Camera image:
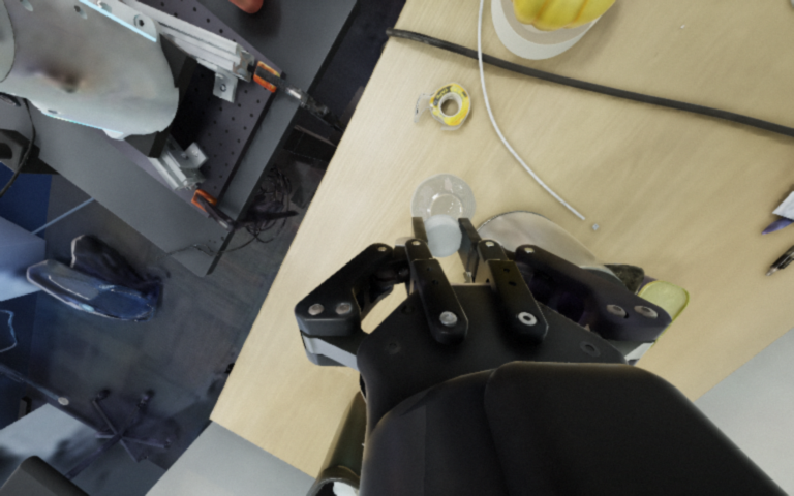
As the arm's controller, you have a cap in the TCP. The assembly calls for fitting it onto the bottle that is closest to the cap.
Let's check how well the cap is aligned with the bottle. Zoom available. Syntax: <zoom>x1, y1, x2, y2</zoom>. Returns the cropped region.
<zoom>360, 170, 470, 280</zoom>
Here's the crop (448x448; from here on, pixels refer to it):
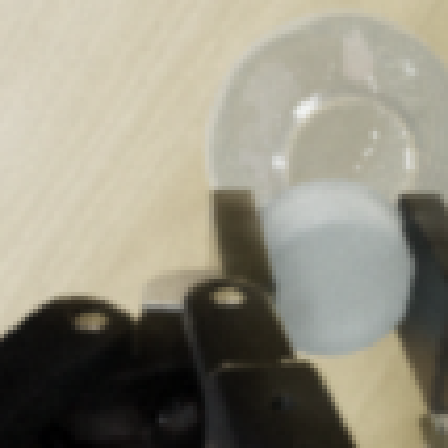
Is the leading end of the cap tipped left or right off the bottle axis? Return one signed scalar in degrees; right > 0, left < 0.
-6
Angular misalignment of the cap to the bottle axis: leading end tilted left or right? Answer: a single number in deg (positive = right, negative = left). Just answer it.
-6
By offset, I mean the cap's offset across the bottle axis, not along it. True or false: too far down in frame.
True
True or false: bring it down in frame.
False
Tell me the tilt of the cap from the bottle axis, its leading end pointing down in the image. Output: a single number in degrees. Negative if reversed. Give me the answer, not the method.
-18
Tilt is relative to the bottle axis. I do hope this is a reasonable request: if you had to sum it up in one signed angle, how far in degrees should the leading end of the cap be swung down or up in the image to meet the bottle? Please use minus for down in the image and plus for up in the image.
-18°
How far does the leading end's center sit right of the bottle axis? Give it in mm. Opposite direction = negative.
-6.3
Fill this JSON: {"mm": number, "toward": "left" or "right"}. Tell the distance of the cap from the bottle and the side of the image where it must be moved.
{"mm": 6.3, "toward": "right"}
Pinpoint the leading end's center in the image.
(323, 255)
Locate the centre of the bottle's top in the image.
(348, 164)
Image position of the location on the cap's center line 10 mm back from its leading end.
(332, 284)
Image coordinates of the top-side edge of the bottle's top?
(352, 99)
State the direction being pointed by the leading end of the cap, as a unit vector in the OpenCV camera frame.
[0.01, -0.54, 0.84]
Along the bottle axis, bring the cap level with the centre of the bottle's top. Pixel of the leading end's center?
(314, 225)
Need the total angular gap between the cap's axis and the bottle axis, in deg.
19
